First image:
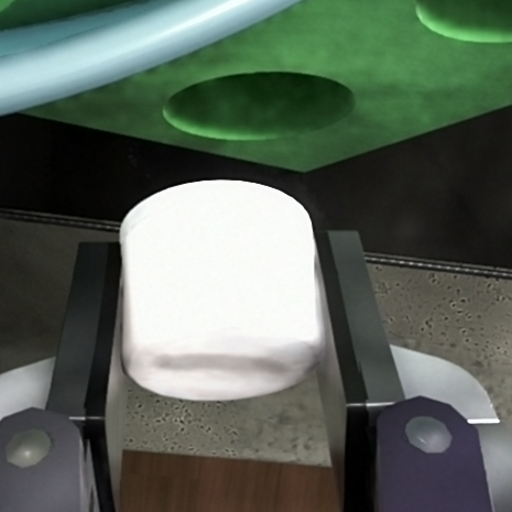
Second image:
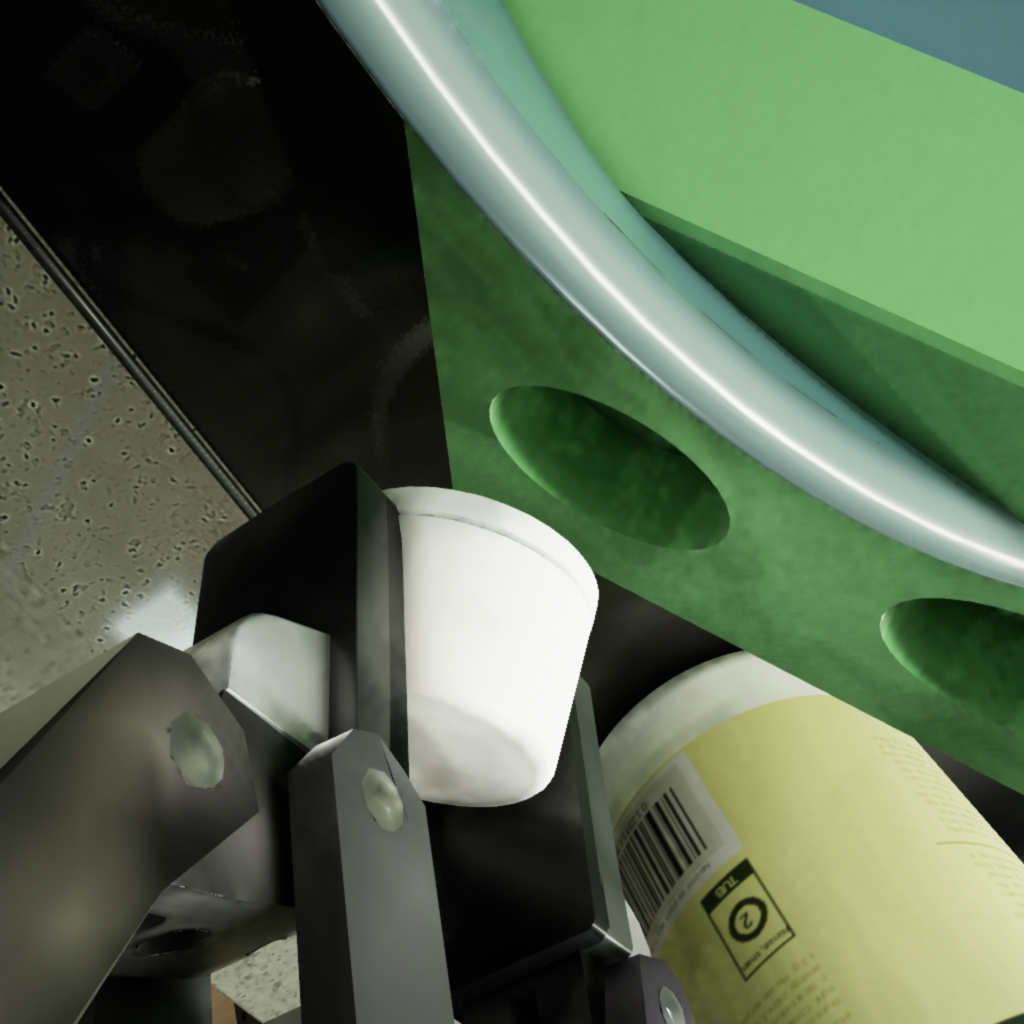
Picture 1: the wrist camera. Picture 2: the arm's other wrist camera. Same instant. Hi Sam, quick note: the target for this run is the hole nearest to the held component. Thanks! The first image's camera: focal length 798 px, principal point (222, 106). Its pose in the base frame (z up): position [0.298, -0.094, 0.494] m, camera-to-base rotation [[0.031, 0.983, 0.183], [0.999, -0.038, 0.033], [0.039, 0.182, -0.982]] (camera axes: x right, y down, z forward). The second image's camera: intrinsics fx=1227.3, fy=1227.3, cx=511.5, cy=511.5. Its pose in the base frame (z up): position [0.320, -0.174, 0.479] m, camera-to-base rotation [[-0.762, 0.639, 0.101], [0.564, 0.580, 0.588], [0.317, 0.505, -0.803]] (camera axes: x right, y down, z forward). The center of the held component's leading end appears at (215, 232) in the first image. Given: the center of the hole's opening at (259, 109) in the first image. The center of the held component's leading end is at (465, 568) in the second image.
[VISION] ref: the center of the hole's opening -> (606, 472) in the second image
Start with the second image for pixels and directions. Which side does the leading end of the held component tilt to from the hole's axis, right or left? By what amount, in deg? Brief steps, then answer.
Leading end at (465, 568)
20 mm back along its center line: (412, 726)
If it were straight, that would be at (372, 720)
The difference has a component of 37.8 px right
At about 9.42 px/mm, that's 37.8 / 9.42 = 4.0 mm
Its rear end leans asin(4.0 / 20) = 12° that way, so its leading end points left
Answer: 12° left
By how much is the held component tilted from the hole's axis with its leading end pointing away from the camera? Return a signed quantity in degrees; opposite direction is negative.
14
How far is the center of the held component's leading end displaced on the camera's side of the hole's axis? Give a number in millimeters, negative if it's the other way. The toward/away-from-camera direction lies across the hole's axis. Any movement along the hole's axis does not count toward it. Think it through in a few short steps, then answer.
The second image: leading end at (465, 568), hole at (606, 472)
The first image: leading end at (215, 232), hole at (259, 109)
Let g be the gap along the axis, d the offset away from the second image's camera, and s the offset to the right in the second image
s ≈ -8.4 mm
In the second image it looks 17.3 mm out along the axis: 0.92 g + 0.39 d + 0.01 s = 17.3
In the first image it looks -8.5 mm across the axis (right is positive): 0.57 d + 0.82 s = -8.5
Solving: g = 20.1 mm, d = -2.8 mm
Answer: 2.8
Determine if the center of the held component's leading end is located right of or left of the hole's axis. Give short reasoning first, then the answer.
Leading end at (465, 568), hole at (606, 472)
Gap along the axis ≈ 20.1 mm
Pushed straight in, it lands at (550, 428)
Its miss has a component of 69.9 px left
Scale that way ≈ 8.36 px/mm
Offset = 69.9 / 8.36 = 8.4 mm
Answer: Left
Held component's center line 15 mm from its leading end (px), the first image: (220, 319)
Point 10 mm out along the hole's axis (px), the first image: (263, 166)
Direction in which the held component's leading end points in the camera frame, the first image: [-0.05, -0.78, 0.62]
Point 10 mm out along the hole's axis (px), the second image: (566, 539)
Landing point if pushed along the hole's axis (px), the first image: (210, 117)
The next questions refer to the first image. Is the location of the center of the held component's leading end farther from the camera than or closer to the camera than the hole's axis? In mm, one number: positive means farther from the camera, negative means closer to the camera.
2.7
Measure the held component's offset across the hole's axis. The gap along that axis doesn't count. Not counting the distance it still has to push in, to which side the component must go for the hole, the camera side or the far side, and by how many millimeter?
To the camera side, 2.7 mm.
